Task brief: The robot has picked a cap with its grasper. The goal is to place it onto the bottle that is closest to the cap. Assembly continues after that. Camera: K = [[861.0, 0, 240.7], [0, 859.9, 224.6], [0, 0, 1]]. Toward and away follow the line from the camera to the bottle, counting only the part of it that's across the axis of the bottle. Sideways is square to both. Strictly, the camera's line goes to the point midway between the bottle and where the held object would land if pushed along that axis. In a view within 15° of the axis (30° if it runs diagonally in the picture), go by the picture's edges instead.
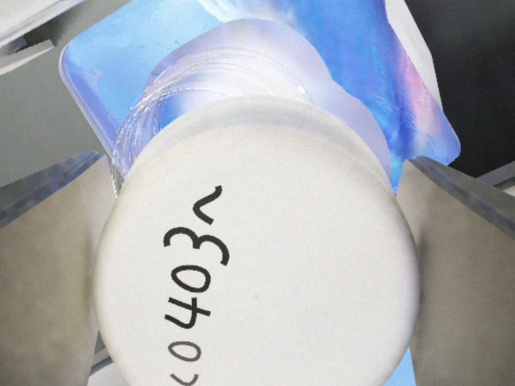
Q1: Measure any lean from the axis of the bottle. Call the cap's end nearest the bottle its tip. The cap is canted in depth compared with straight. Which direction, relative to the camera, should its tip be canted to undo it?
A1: Toward the camera

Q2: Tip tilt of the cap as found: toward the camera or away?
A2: As found, the tip is tilted 8.3° away from the camera.

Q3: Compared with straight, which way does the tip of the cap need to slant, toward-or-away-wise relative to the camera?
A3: Toward the camera

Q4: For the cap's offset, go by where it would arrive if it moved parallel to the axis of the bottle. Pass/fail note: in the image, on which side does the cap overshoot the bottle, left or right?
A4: Right

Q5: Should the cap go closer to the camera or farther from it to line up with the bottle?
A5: Farther

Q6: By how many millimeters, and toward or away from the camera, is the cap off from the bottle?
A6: 7.8 mm toward the camera.

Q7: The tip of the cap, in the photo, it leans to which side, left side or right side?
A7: left

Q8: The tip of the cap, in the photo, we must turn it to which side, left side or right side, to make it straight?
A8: right
